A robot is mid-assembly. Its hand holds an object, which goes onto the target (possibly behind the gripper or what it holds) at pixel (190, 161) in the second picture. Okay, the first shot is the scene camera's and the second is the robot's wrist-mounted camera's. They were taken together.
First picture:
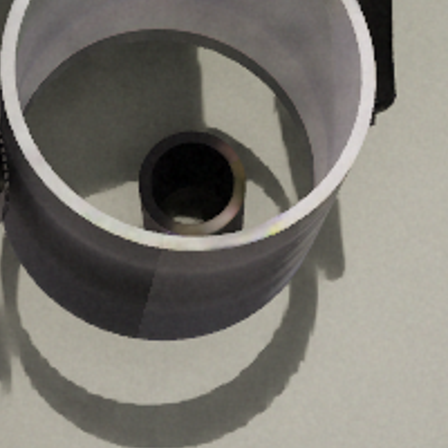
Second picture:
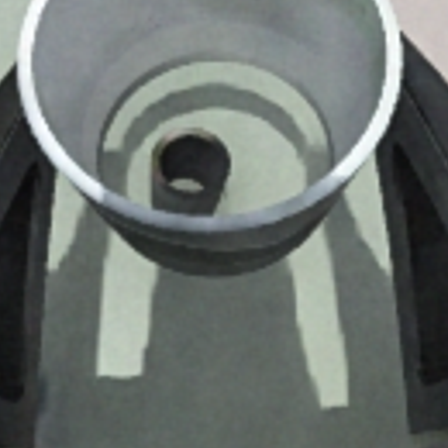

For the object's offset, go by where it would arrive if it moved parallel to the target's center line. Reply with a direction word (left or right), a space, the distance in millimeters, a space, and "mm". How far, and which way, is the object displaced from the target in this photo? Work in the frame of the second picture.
right 5 mm

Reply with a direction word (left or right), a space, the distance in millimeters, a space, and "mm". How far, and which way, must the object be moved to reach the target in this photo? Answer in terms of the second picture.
left 5 mm

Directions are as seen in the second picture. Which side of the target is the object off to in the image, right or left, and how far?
Right, 5 mm

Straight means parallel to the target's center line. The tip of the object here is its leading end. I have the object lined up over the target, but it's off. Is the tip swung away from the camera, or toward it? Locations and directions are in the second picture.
Away from the camera.

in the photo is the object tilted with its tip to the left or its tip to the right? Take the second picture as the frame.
right

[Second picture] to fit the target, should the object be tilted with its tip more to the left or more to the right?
left
